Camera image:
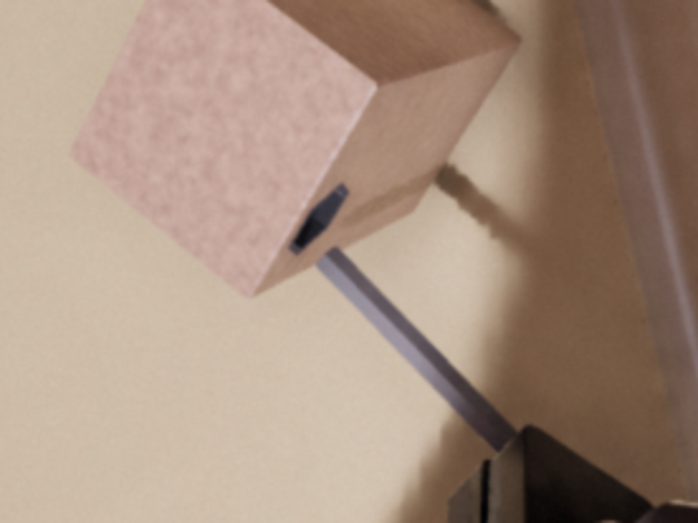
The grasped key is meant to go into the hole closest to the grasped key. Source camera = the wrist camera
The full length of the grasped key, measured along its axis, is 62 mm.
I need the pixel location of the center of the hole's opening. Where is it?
(319, 219)

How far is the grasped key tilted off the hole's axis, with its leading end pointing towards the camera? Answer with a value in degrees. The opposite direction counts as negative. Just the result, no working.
-1

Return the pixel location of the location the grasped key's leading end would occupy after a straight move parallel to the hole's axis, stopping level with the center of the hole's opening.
(305, 240)

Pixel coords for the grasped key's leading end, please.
(326, 256)

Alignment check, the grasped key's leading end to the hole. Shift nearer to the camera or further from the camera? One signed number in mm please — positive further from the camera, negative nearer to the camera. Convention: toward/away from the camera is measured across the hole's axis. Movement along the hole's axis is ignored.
-1

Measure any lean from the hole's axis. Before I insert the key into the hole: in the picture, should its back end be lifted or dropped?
Lifted

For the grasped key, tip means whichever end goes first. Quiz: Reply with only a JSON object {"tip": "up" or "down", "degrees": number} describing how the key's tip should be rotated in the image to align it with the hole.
{"tip": "down", "degrees": 8}

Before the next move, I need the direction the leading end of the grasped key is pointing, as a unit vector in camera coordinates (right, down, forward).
[-0.69, -0.70, 0.20]

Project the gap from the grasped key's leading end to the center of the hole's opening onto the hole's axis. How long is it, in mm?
4 mm
